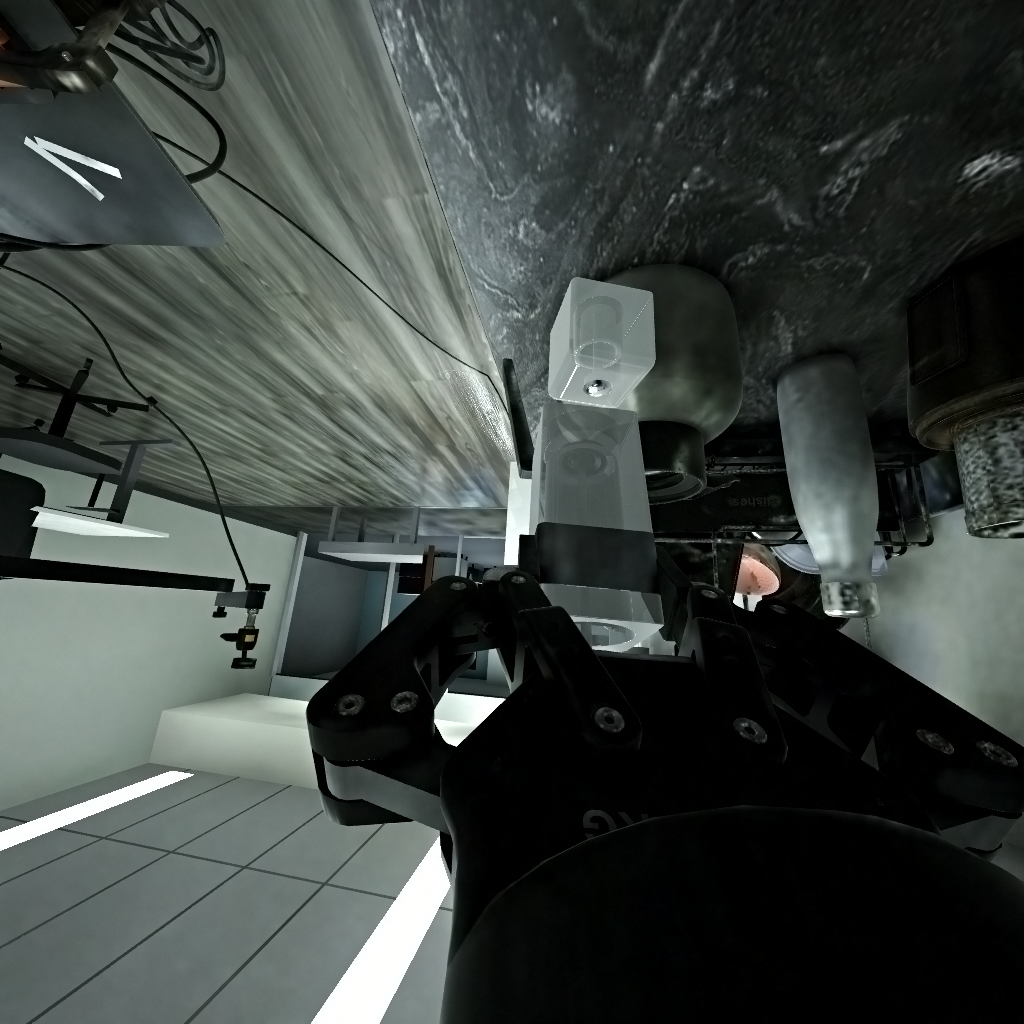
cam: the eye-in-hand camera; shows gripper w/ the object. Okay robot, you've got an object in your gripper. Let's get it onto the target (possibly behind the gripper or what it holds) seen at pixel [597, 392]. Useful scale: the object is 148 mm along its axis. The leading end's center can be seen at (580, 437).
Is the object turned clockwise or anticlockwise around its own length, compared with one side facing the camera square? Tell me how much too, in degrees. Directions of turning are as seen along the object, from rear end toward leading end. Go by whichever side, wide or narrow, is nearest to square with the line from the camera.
14° clockwise

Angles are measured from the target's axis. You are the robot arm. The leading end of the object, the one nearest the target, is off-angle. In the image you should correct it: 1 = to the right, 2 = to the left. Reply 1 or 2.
1

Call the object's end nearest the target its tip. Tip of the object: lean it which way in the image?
Right

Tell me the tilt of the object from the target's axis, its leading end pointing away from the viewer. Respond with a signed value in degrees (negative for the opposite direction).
16

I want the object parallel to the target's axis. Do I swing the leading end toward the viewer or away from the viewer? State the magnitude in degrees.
16° toward

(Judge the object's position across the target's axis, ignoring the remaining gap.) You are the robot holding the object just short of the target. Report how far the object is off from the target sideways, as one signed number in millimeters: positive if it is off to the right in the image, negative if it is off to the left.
-9.0 mm

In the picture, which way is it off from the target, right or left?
left

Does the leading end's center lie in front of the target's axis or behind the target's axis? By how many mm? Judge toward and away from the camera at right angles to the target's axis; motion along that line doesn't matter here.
2.3 mm in front

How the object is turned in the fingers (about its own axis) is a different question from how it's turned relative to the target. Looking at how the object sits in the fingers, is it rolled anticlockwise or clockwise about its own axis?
Clockwise
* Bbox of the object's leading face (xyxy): [532, 400, 638, 468]
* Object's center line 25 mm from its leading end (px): (581, 475)
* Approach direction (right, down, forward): [0.06, -0.96, 0.26]
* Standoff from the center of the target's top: 28.2 mm
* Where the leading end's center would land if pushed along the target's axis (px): (581, 391)
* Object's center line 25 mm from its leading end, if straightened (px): (580, 481)
